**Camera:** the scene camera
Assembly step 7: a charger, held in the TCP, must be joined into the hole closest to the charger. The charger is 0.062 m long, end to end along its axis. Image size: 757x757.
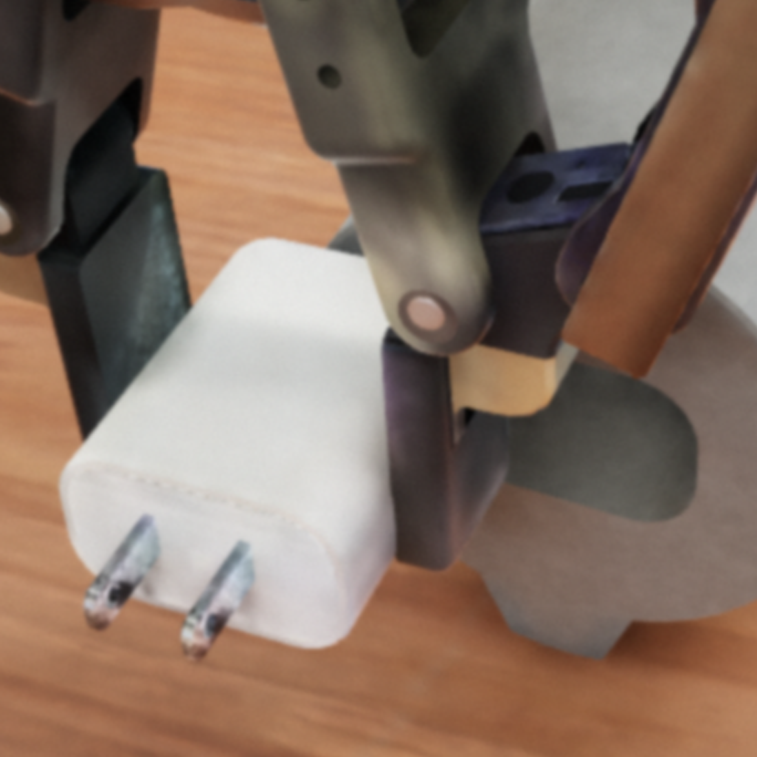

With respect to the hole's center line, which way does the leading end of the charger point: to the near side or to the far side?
Far side

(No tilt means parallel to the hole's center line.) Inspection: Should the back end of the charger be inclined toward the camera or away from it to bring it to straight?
The back end should be inclined 6° away from the camera.

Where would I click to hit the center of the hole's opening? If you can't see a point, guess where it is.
(548, 427)

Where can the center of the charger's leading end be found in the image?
(362, 325)

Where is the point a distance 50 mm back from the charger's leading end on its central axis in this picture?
(189, 573)

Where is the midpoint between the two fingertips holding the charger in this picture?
(296, 482)

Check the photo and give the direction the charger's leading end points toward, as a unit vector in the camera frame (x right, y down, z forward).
[0.42, -0.67, 0.61]

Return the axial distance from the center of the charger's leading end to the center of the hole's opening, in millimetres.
2 mm

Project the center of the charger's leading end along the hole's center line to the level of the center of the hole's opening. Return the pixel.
(370, 314)

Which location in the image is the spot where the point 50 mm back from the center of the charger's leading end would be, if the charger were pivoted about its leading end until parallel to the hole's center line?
(176, 592)
